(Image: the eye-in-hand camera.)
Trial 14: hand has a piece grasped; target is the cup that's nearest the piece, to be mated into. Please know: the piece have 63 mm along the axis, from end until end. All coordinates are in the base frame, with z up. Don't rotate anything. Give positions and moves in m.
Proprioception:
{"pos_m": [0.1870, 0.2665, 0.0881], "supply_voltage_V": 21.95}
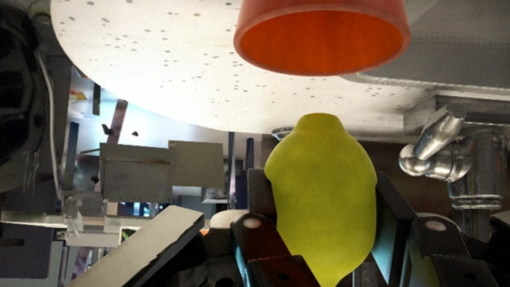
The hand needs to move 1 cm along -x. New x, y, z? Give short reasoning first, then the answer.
Now at [0.1870, 0.2665, 0.0881]
Move by [-0.0100, 0.0000, 0.0000]
x: 0.1870 - 0.0100 = 0.1770
y: 0.2665 + 0.0000 = 0.2665
z: 0.0881 + 0.0000 = 0.0881
Answer: [0.1770, 0.2665, 0.0881]
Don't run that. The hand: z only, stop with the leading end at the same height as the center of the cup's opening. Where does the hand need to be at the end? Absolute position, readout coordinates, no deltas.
[0.1870, 0.2665, 0.0674]
